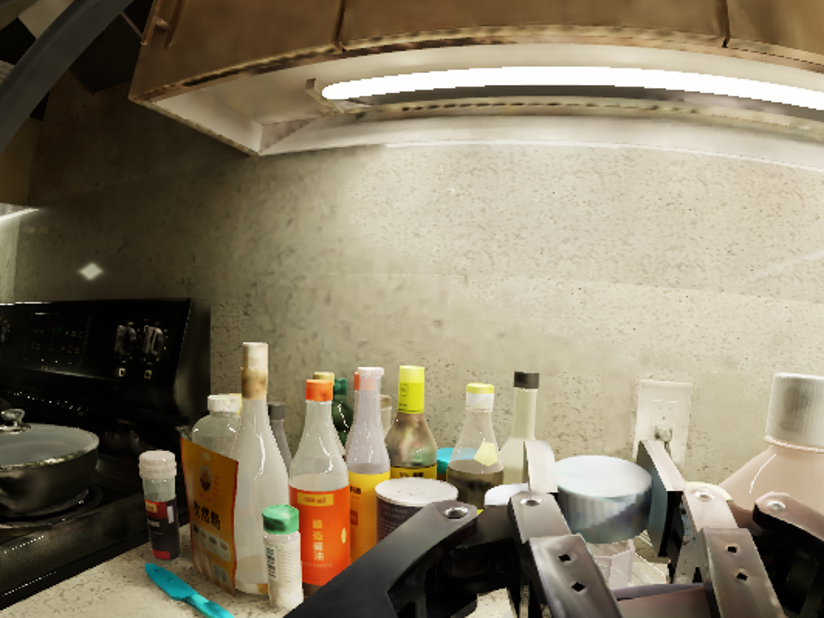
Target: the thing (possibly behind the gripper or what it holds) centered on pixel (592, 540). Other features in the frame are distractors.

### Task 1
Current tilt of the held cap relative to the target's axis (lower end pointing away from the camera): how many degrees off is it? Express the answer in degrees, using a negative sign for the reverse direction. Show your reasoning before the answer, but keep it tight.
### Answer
If it were straight, the held cap would be seen about 71° from end-on
It's seen about 62° from end-on
Its top leans 71 - 62 = 9° towards the camera, so its lower end points away from the camera
Final answer: 9

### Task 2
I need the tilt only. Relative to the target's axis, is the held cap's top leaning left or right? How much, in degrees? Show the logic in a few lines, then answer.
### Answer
Lower end at (595, 517)
10 mm back along its center line: (598, 487)
If it were straight, that would be at (598, 485)
The difference has a component of 0.3 px left
At about 3.34 px/mm, that's 0.3 / 3.34 = 0.1 mm
Its top leans asin(0.1 / 10) = 1° that way, so its lower end points right
Final answer: 1° left
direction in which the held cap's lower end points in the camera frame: [-0.02, 0.97, 0.24]
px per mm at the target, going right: 3.3
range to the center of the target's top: 16.3 cm
